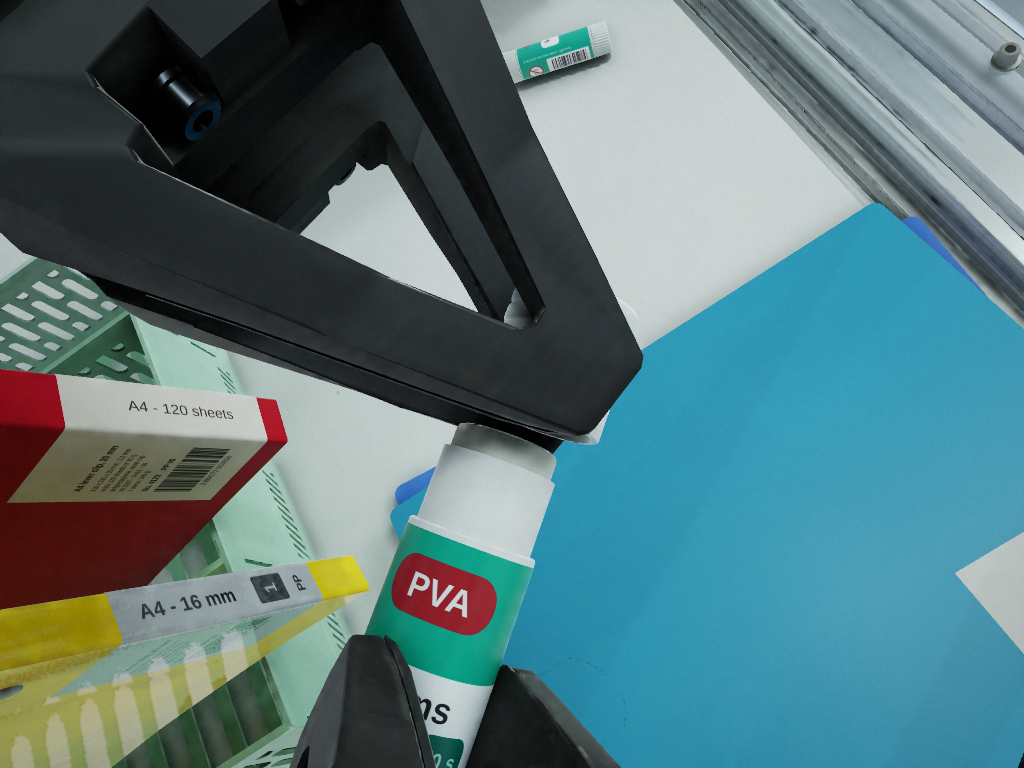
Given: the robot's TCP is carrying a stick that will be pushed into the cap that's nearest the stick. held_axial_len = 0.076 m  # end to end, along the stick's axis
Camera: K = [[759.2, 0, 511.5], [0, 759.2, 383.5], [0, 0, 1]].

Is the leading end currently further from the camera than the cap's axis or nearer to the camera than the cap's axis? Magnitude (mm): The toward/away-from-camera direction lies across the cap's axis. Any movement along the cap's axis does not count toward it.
1 mm further
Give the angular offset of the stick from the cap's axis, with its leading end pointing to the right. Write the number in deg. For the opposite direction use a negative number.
-0.4
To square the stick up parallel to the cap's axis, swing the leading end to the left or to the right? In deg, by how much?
0.4° right
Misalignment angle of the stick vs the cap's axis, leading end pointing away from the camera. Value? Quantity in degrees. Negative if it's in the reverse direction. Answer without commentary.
0.2
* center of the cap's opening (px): x=535, y=421
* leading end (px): x=508, y=439
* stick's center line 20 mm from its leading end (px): x=461, y=569
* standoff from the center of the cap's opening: 4 mm
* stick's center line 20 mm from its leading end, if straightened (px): x=460, y=569
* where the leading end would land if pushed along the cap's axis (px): x=517, y=415
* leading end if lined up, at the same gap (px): x=526, y=445
